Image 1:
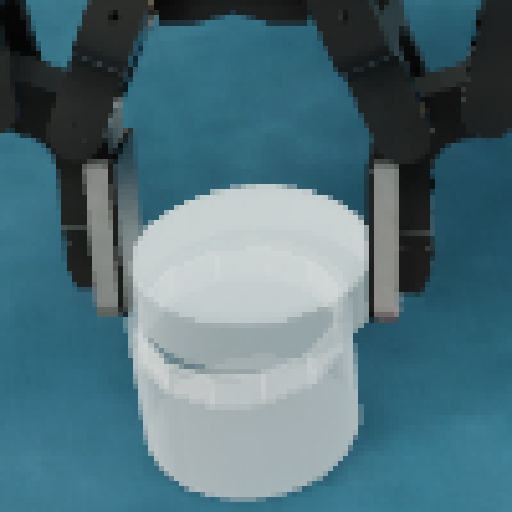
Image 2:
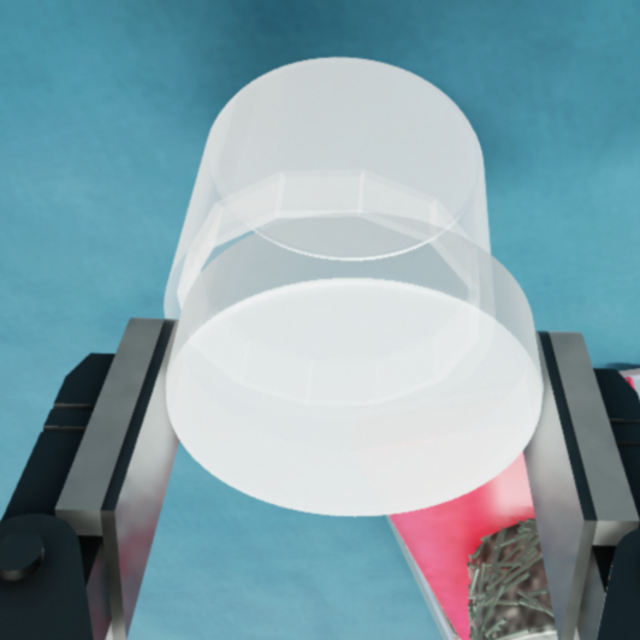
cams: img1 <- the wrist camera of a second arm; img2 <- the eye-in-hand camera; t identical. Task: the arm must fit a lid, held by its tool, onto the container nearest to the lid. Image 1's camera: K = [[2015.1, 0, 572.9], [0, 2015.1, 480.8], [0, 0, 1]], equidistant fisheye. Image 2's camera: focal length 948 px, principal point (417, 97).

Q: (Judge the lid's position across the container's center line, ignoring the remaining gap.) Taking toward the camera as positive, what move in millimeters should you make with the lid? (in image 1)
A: -1.1 mm

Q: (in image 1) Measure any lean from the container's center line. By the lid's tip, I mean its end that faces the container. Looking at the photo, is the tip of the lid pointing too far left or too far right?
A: It's pointing too far left.

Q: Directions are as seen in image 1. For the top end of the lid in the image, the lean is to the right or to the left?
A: right

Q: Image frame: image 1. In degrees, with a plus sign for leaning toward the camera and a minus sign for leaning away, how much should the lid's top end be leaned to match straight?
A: +2°

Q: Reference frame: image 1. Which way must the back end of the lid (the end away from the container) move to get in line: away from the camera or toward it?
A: Toward it

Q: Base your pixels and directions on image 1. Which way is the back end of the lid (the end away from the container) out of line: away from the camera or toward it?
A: Away from the camera

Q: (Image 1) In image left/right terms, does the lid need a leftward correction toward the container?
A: Yes
